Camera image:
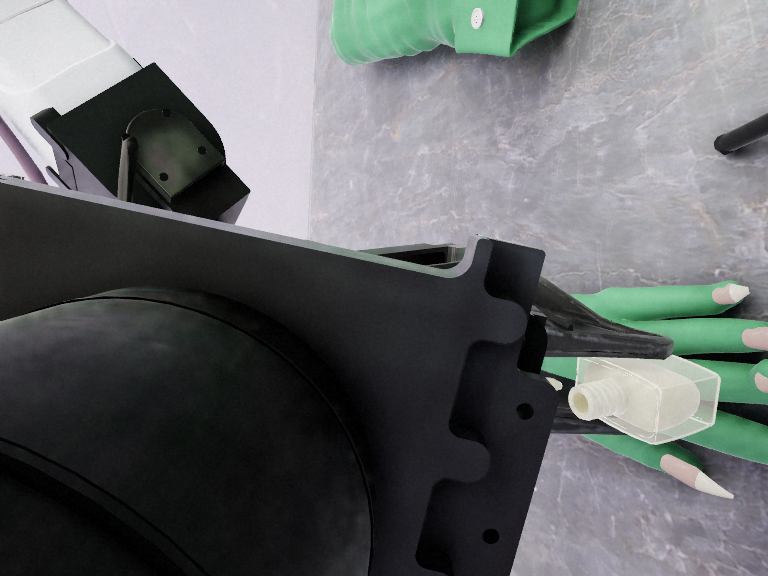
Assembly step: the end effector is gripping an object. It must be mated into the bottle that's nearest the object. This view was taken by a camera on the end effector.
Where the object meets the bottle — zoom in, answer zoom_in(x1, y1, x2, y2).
zoom_in(520, 330, 630, 440)
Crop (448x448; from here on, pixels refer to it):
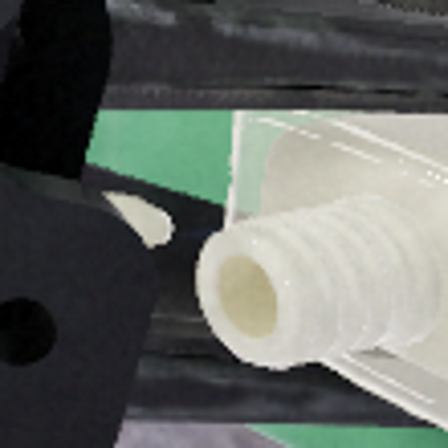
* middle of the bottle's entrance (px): (243, 296)
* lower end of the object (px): (164, 226)
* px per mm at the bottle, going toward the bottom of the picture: 13.1
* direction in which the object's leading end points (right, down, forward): [0.93, 0.17, 0.32]
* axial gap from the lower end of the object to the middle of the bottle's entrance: 3.4 mm
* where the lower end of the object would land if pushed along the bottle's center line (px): (197, 221)

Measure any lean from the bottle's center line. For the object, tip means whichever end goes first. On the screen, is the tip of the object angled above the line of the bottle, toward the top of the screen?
No

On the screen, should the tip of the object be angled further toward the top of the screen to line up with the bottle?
Yes

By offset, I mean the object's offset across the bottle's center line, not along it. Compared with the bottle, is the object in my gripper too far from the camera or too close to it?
It's too far from the camera.

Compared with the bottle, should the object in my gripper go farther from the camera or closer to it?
It should go closer to the camera.
